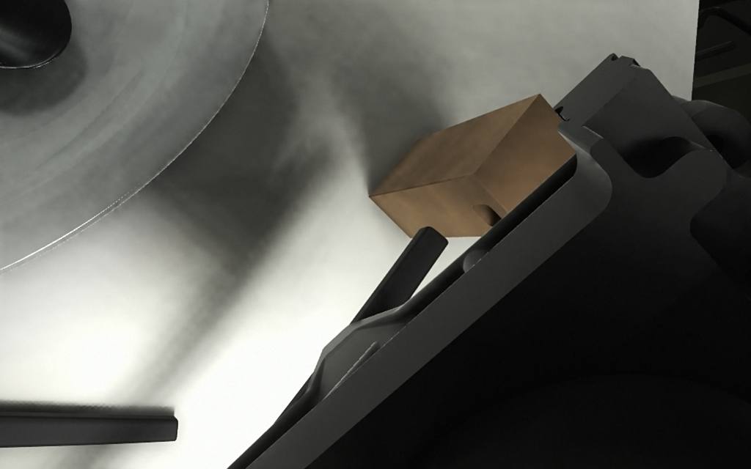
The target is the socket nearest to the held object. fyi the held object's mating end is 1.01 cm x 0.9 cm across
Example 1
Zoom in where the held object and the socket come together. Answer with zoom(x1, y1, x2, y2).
zoom(350, 100, 570, 320)
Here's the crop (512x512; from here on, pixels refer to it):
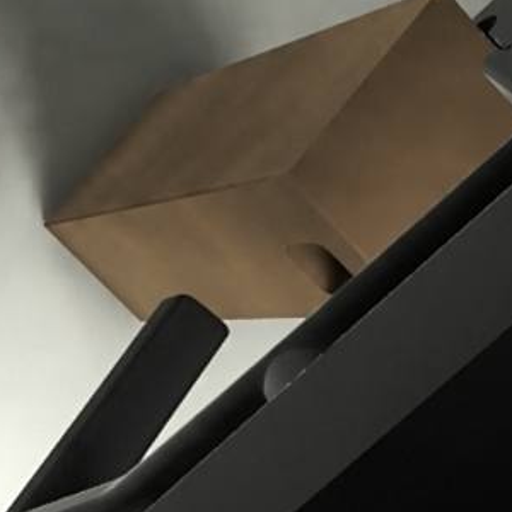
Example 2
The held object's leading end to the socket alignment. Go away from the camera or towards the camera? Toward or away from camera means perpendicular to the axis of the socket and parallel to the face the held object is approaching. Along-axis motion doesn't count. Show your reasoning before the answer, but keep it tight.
Leading end at (198, 313), socket at (323, 269)
Gap along the axis ≈ 15.6 mm
Pushed straight in, it lands at (266, 230)
Its miss has a component of 4.1 px away from the camera
Scale that way ≈ 2.76 px/mm
Offset = 4.1 / 2.76 = 1.5 mm
So: Towards
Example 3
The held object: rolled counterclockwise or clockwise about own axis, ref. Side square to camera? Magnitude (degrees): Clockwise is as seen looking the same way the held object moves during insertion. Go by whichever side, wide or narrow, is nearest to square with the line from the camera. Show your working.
Across its leading end, its midline runs from (173, 292) to (222, 333)
Square to the camera, that would run from (171, 294) to (225, 332)
So it's rolled about 14° clockwise
So: Clockwise, 14 deg
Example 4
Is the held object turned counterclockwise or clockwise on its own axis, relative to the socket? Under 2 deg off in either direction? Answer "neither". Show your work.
Across its leading end, its midline runs from (173, 292) to (222, 333)
Matched to the socket, that would run from (175, 292) to (221, 334)
So it's rolled about 7° counterclockwise
So: Counterclockwise
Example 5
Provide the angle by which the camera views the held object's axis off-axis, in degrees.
72 deg
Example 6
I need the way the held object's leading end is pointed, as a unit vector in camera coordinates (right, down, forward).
[0.58, -0.77, 0.26]
